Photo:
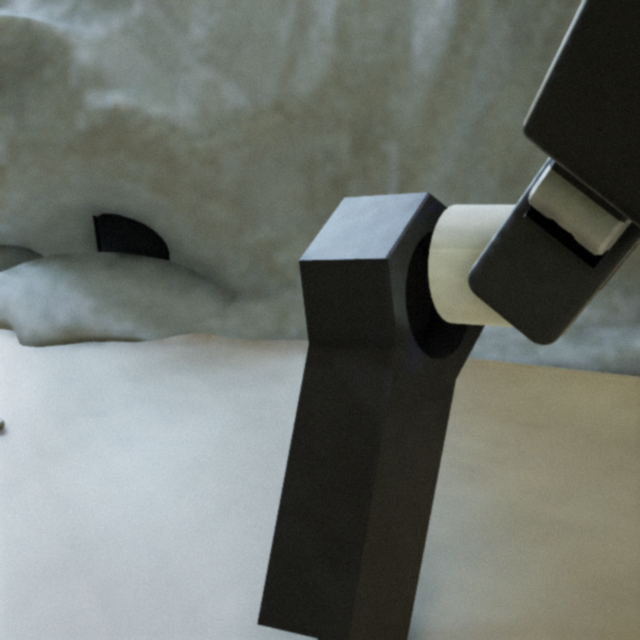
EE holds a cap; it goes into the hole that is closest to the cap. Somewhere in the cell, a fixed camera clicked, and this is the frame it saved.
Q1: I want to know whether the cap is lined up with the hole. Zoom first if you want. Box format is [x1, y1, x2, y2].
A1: [270, 60, 570, 360]
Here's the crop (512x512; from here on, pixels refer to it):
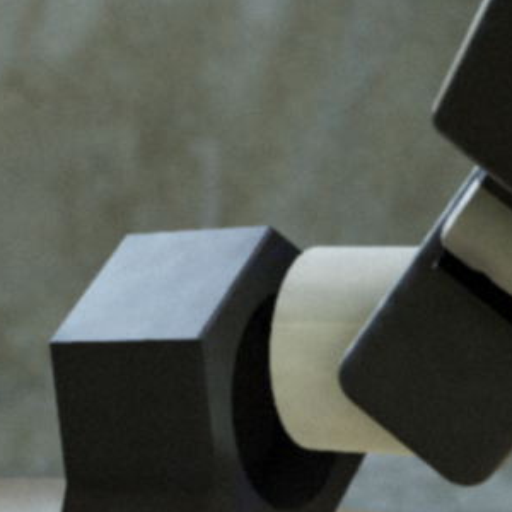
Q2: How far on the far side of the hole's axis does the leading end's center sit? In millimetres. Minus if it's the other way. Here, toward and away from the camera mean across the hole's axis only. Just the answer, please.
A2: -6.2
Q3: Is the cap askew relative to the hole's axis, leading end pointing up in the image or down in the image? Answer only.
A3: up
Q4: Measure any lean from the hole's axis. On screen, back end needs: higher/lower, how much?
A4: Higher, 3°
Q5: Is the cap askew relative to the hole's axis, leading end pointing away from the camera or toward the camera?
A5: toward
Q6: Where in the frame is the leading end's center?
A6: (316, 348)
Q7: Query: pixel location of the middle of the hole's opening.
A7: (290, 399)
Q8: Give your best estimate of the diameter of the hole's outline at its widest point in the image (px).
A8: 222
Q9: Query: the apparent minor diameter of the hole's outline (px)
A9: 113
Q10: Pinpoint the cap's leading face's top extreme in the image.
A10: (320, 246)
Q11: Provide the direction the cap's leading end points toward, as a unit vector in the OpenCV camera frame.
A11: [-0.84, -0.06, 0.54]
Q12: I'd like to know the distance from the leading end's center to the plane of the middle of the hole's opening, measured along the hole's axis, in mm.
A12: 7.5
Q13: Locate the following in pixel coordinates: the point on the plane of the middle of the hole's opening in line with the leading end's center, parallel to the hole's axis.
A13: (266, 349)
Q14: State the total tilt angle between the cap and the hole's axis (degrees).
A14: 5
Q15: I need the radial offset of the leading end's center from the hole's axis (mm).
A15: 9.1
